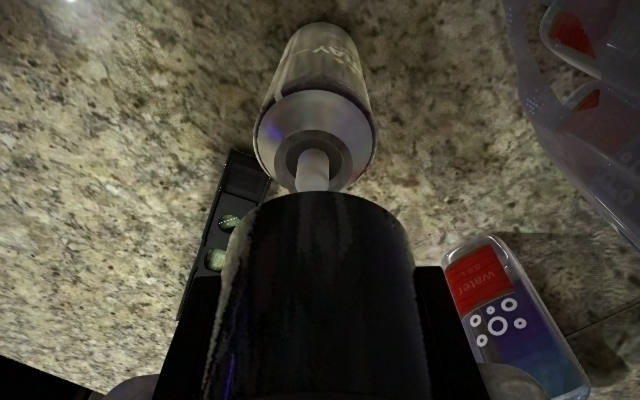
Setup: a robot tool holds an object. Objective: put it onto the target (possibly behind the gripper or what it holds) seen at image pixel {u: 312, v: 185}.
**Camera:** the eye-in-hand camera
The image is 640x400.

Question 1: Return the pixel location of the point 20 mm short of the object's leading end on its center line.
(319, 323)
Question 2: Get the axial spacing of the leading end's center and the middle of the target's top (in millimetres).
32
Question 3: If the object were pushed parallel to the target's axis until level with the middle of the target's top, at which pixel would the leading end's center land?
(320, 197)
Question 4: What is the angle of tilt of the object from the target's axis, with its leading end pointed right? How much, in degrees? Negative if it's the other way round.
-1
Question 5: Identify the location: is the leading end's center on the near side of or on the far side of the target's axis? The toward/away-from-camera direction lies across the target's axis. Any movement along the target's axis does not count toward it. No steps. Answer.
Far side
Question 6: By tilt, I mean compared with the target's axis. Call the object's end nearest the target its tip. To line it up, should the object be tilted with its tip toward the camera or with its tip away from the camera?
Tilt it 6° with its tip away from the camera.
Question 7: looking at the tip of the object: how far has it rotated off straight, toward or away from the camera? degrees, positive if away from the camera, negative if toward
-6°
